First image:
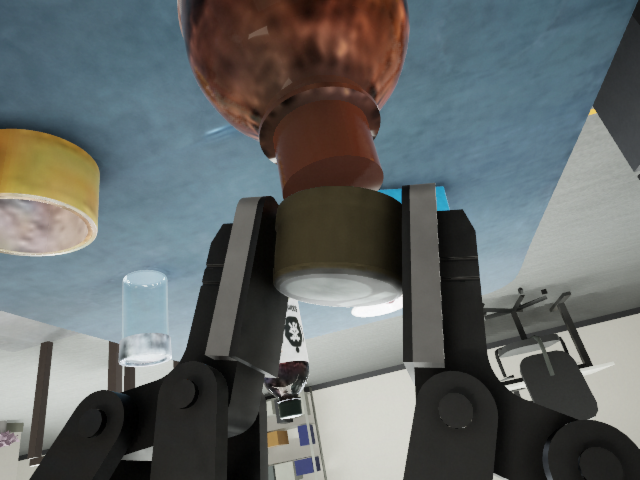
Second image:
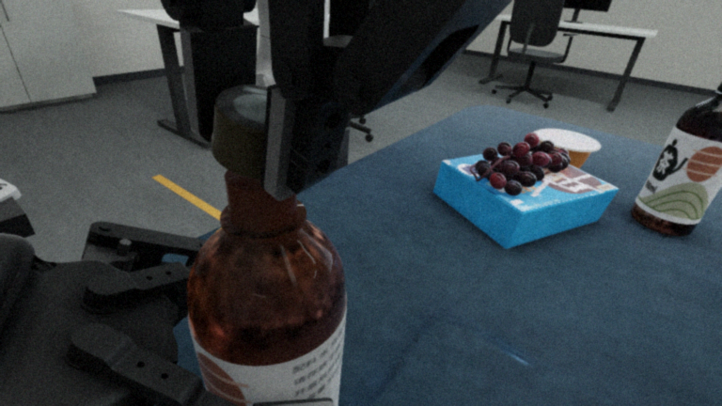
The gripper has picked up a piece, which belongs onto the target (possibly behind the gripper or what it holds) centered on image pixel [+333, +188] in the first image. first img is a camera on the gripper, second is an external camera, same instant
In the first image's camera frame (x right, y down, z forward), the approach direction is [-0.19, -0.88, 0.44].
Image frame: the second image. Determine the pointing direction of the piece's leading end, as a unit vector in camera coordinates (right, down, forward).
[-0.27, 0.73, 0.62]
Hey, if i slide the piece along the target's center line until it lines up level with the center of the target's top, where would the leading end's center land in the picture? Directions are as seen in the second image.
[260, 173]
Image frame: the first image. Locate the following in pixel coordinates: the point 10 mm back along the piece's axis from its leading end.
[340, 257]
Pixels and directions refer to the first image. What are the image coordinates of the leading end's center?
[342, 217]
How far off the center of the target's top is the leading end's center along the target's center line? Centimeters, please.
0.85 cm
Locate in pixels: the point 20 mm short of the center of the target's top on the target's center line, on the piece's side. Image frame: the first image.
[351, 262]
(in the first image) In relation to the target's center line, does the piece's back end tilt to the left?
Yes
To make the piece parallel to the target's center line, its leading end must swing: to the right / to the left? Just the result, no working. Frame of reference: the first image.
Left
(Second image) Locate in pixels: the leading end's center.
[258, 151]
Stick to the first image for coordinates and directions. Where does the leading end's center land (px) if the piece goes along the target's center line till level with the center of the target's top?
[334, 188]
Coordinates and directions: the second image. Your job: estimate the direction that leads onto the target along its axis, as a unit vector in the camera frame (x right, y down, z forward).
[-0.06, 0.85, 0.52]
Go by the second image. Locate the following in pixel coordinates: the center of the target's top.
[261, 173]
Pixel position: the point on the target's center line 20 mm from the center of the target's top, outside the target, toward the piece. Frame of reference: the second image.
[256, 119]
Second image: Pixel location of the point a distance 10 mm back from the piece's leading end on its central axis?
[261, 126]
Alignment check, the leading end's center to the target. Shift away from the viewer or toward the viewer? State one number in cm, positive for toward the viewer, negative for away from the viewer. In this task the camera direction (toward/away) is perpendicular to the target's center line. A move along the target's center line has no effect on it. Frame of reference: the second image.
0.03
